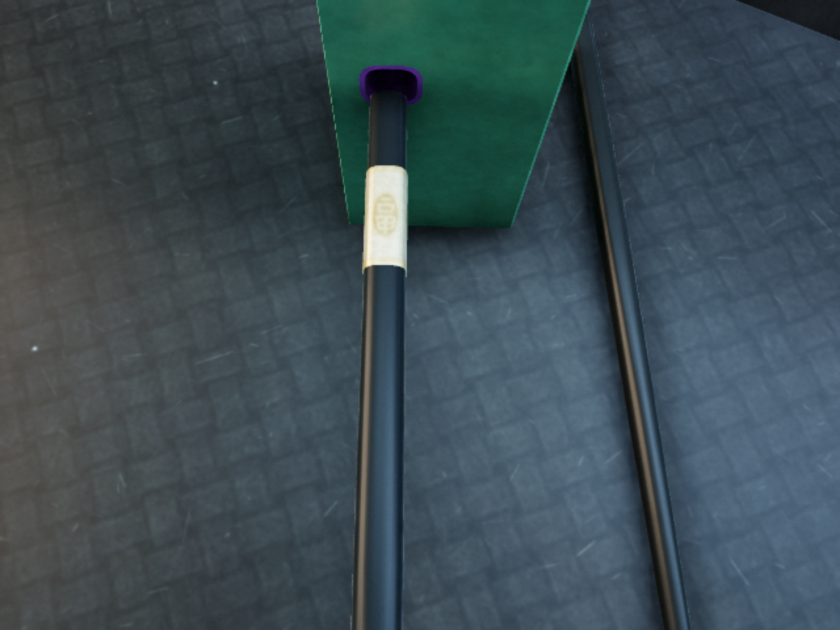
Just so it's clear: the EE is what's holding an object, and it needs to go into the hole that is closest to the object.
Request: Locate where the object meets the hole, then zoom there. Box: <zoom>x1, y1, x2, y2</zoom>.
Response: <zoom>270, 20, 500, 250</zoom>
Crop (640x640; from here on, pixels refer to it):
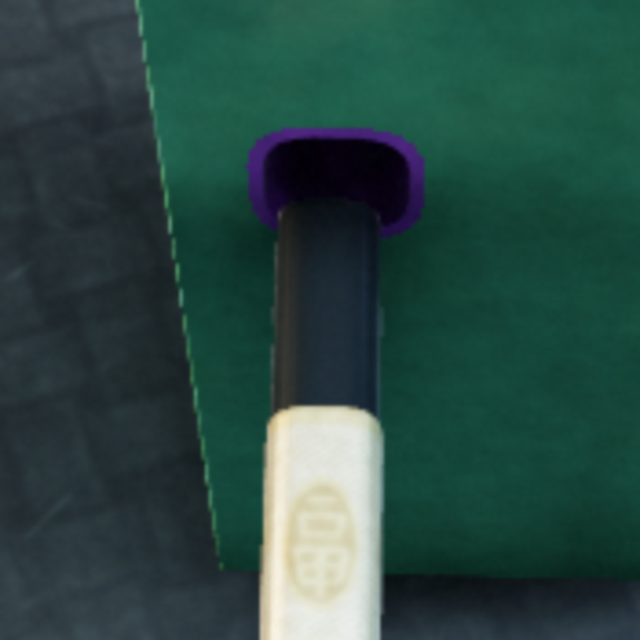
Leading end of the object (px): (329, 225)
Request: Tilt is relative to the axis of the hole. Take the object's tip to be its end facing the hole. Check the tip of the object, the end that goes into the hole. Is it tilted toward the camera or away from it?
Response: Away from it
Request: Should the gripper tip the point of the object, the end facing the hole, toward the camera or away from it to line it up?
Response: Toward the camera
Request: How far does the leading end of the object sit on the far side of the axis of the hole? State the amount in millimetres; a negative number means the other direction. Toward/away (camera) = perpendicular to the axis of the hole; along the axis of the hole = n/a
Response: 3
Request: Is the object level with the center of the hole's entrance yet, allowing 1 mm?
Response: Yes
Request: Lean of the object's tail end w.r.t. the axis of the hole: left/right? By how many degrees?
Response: Right, 1°
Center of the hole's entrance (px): (336, 185)
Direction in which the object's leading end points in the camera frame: [0.00, -0.93, 0.37]
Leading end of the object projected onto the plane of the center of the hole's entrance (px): (329, 214)
